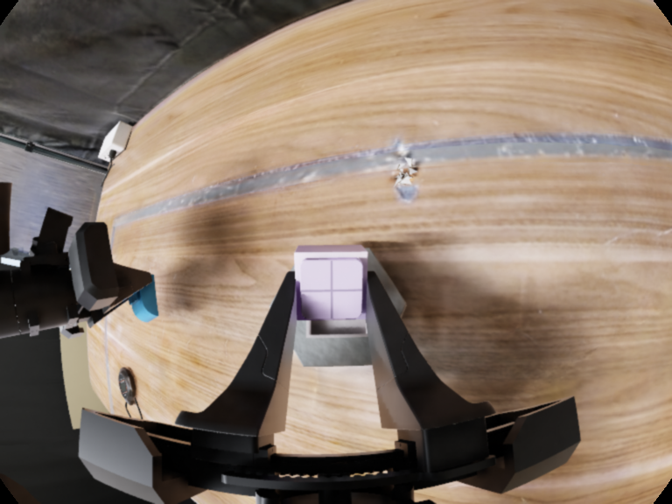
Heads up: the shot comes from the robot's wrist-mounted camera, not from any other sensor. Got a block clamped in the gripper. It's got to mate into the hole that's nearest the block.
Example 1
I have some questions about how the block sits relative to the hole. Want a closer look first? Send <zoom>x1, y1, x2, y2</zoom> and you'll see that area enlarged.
<zoom>260, 200, 400, 340</zoom>
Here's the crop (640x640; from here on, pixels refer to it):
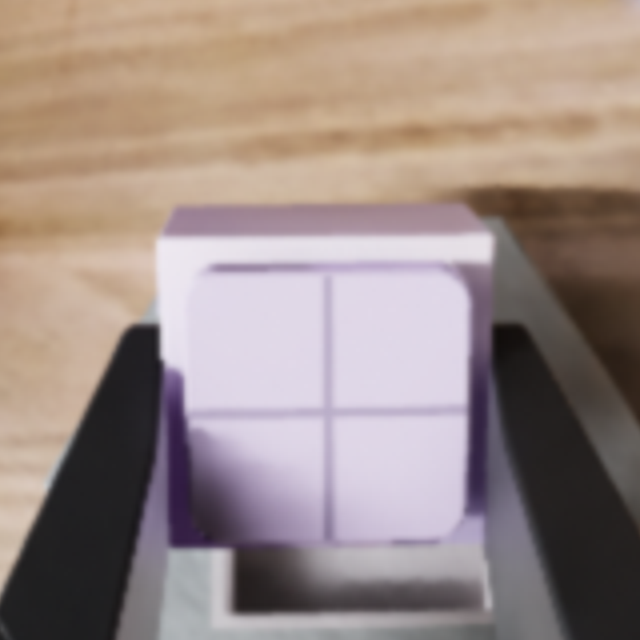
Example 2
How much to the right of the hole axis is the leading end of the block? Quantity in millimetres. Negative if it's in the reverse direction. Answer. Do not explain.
-3.7
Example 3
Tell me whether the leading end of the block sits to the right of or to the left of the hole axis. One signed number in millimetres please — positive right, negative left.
-3.7
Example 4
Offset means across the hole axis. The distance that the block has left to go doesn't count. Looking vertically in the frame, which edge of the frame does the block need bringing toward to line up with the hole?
The bottom edge
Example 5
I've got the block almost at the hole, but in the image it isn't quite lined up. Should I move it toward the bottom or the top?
bottom
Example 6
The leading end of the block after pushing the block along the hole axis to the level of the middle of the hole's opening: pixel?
(327,394)
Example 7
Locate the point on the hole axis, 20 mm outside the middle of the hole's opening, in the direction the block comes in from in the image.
(355,460)
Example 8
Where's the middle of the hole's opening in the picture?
(356,481)
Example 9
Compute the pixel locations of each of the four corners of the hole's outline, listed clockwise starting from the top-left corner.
(225,355), (482,350), (493,609), (225,614)
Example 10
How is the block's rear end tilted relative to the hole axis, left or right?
right
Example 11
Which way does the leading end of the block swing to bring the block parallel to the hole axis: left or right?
right
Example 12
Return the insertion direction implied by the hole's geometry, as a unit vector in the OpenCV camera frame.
[0.01, 0.31, 0.95]
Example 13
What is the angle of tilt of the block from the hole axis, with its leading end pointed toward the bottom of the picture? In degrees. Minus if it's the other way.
-29
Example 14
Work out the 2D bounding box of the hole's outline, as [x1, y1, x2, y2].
[225, 350, 493, 614]
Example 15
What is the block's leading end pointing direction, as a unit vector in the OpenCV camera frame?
[-0.05, -0.18, 0.98]
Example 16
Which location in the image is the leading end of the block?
(320,345)
